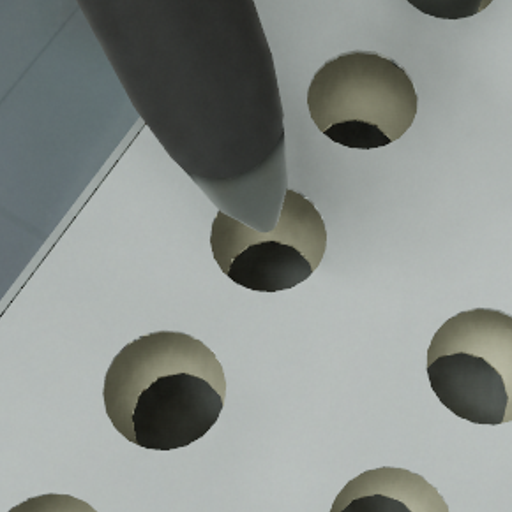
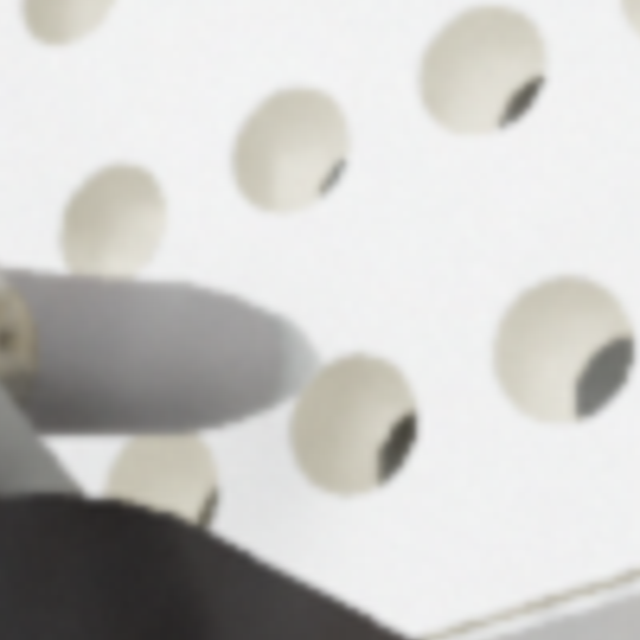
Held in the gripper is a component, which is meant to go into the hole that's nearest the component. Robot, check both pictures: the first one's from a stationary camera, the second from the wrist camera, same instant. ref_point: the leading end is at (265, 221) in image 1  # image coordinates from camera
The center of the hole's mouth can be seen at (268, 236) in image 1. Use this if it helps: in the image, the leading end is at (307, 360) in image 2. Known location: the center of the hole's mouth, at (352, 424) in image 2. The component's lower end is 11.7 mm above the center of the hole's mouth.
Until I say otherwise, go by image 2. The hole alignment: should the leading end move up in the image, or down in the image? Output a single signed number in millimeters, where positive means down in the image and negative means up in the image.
2.8
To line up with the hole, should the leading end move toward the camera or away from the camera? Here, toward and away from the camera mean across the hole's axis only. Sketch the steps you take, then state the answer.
Image 2: leading end at (307, 360), hole at (352, 424)
Image 1: leading end at (265, 221), hole at (268, 236)
Let g be the gap along the axis, d the offset away from image 2's camera, and s the offset downward in image 2
s ≈ -2.8 mm
In image 2 it looks 5.1 mm out along the axis: 0.5 g + 0.86 d + 0.01 s = 5.1
In image 1 it looks -0.2 mm across the axis (right is positive): 0.98 d - 0.22 s = -0.2
Solving: g = 11.7 mm, d = -0.8 mm
Answer: Away
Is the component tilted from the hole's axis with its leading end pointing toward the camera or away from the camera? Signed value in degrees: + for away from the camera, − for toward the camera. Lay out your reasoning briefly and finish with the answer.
Leading end at (307, 360)
30 mm back along its center line: (121, 356)
If it were straight, that would be at (102, 250)
The difference has a component of 56.5 px toward the camera
At about 11.82 px/mm, that's 56.5 / 11.82 = 4.8 mm
Its tail end leans asin(4.8 / 30) = 9° that way, so its leading end points away from the camera
Answer: 9
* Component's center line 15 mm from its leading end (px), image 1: (224, 127)
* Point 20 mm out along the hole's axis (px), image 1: (265, 152)
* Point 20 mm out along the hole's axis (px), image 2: (230, 361)
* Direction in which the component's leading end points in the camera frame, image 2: [0.55, 0.18, 0.82]
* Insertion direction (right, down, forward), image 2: [0.59, 0.40, 0.70]
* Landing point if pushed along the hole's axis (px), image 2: (376, 397)
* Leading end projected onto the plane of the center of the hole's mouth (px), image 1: (266, 263)
